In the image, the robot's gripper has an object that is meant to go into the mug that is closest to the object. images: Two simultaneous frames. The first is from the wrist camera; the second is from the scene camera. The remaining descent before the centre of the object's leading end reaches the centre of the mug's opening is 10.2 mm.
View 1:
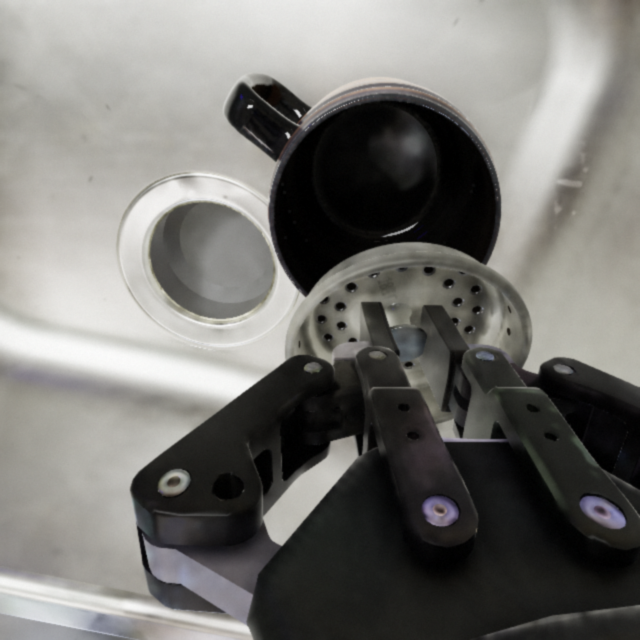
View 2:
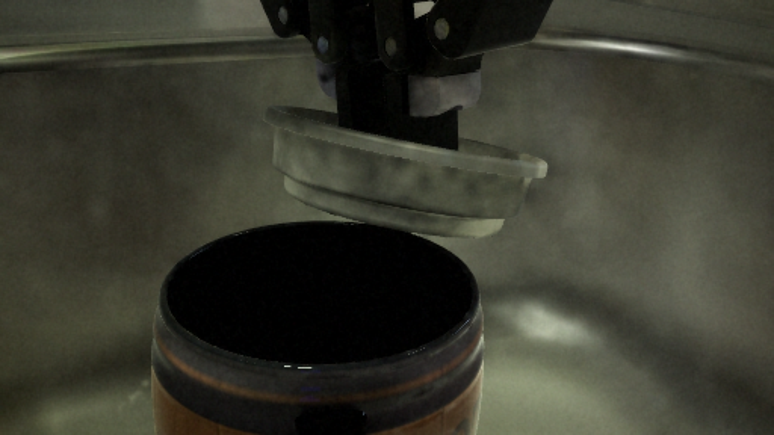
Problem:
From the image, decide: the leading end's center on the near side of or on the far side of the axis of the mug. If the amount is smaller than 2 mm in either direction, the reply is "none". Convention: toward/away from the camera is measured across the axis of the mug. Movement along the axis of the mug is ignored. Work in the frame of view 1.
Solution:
Far side
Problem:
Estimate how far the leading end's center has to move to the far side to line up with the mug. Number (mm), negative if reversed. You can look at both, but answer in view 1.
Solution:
-31.7
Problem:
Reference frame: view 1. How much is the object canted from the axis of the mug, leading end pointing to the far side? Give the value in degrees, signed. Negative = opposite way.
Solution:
-15
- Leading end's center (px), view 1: [398, 312]
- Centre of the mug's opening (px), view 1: [383, 224]
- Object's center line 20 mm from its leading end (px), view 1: [404, 351]
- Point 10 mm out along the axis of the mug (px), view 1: [384, 232]
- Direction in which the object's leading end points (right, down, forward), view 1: [0.01, -0.68, 0.73]
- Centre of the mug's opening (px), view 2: [322, 280]
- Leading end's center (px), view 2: [391, 212]
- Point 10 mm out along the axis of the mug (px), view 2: [322, 247]
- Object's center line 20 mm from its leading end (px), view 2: [405, 145]
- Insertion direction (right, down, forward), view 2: [-0.04, 0.93, 0.38]
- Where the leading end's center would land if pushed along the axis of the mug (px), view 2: [389, 244]
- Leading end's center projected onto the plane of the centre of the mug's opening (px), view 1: [396, 301]
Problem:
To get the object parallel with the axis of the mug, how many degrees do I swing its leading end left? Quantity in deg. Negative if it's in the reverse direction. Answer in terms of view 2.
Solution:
-9
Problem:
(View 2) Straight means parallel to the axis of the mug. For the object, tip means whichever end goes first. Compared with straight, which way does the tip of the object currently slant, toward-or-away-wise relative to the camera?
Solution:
Toward the camera
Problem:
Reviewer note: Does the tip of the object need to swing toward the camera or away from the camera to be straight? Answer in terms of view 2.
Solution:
The tip needs to swing 12° away from the camera.
